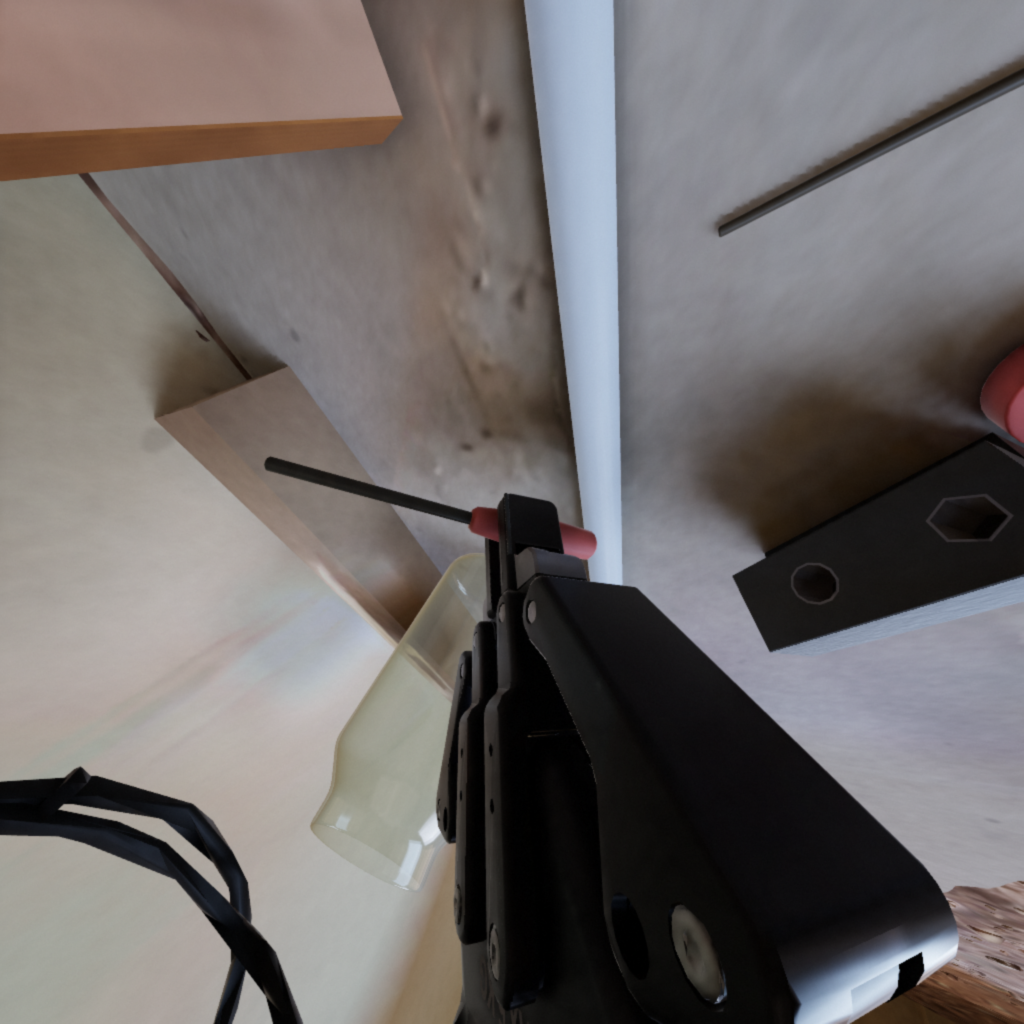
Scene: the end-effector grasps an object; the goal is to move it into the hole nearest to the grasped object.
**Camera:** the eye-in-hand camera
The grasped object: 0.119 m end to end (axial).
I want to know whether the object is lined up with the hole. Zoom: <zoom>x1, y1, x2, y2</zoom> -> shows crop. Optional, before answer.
<zoom>490, 370, 950, 830</zoom>
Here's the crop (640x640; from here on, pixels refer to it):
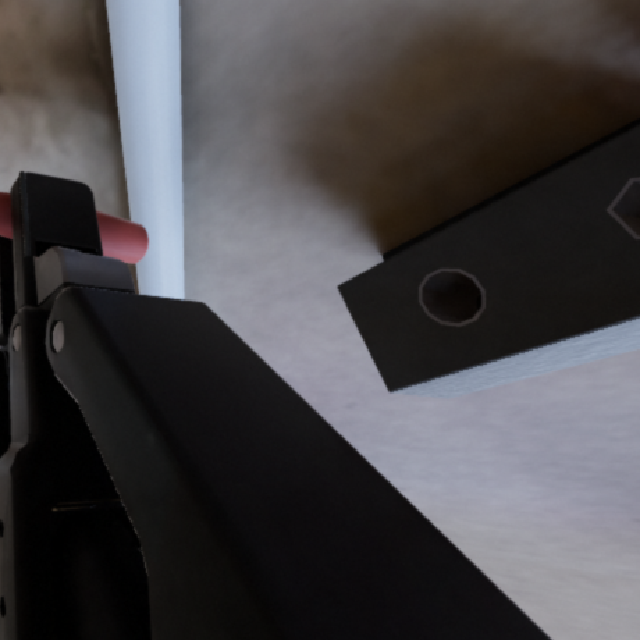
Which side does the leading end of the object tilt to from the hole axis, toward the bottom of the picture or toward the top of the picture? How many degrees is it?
3 degrees down
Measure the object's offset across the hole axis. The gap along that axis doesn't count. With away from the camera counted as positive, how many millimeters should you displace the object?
-11.1 mm
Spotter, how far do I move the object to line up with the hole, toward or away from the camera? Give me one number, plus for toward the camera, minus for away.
+11.1 mm
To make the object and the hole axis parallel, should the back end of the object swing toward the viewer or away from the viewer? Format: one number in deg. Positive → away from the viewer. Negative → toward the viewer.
-1
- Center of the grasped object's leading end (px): [141, 245]
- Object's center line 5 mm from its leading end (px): [126, 242]
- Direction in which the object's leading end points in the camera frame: [0.93, 0.25, 0.26]
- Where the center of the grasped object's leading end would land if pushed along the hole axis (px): [413, 296]
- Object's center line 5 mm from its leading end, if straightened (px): [126, 243]
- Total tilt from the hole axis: 3 degrees
